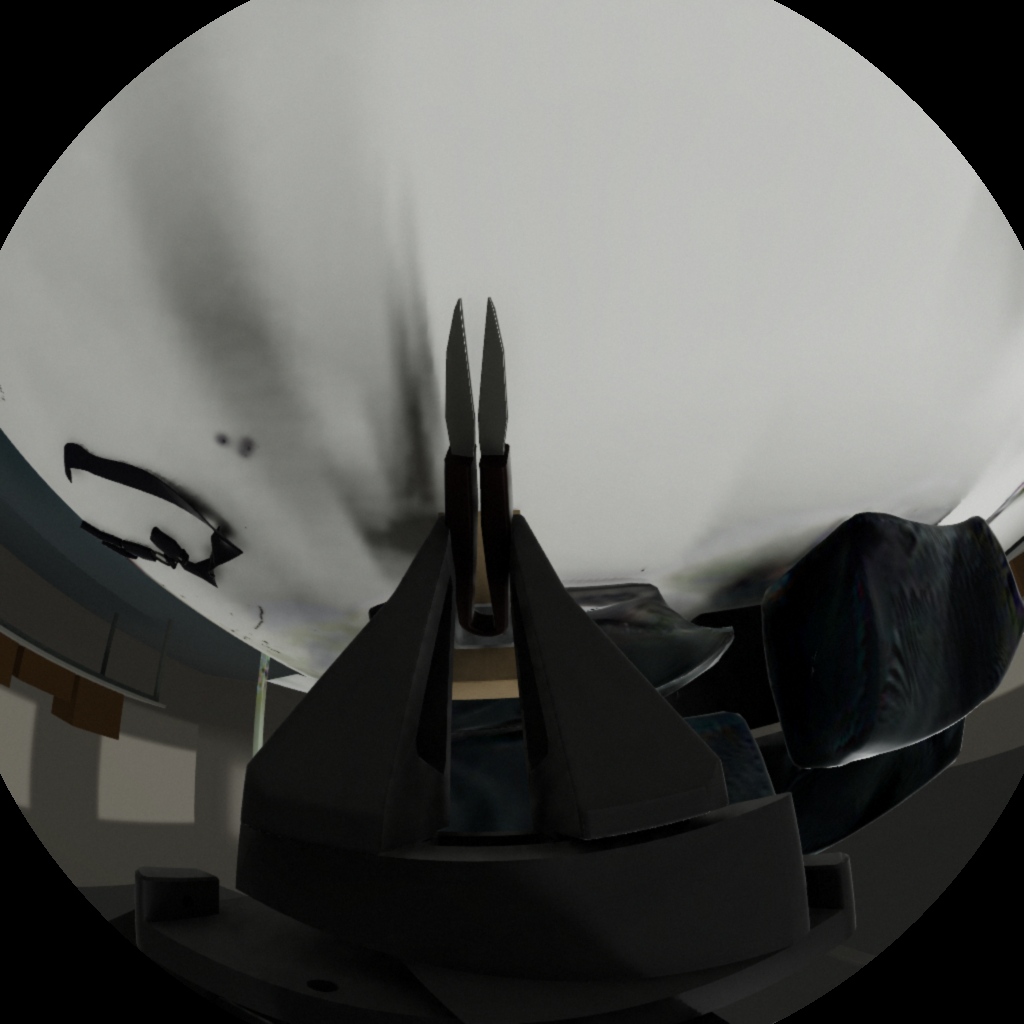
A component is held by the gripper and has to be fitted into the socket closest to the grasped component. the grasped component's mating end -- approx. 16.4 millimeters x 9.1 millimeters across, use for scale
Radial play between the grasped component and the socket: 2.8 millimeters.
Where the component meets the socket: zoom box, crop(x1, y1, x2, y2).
crop(390, 510, 590, 710)
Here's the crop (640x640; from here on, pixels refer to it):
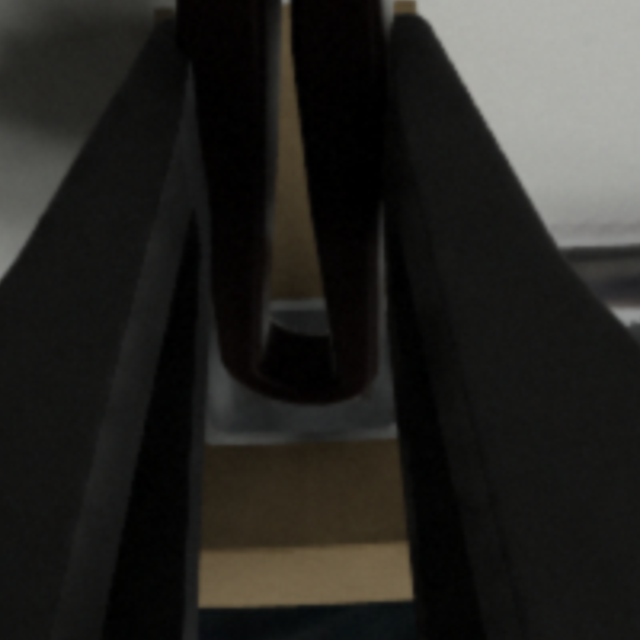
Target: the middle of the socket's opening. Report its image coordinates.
(303, 369)
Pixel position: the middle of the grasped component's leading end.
(304, 379)
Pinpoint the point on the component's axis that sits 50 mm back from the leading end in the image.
(288, 63)
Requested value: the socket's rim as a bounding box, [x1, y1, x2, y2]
[205, 305, 405, 434]
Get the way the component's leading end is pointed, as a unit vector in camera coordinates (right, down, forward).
[-0.03, 0.72, 0.69]
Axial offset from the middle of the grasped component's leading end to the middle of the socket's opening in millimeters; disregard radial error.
3.7 mm
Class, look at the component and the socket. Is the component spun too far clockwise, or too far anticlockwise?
clockwise
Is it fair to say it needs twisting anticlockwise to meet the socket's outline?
Yes
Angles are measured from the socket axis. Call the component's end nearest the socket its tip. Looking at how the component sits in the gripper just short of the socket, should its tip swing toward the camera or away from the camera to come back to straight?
Its tip should swing 10° away from the camera.
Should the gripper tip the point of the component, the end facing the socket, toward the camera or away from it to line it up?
Away from it
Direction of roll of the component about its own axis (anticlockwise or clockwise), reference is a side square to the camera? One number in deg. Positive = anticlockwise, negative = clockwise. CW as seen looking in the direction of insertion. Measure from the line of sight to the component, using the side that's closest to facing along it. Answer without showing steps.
-10
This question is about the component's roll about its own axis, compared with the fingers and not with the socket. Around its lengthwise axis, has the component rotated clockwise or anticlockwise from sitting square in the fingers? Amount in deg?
clockwise, 8 deg
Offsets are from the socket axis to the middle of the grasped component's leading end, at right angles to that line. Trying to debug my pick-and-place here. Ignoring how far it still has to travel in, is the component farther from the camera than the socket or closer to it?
Closer
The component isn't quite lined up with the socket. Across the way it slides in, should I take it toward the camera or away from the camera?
away
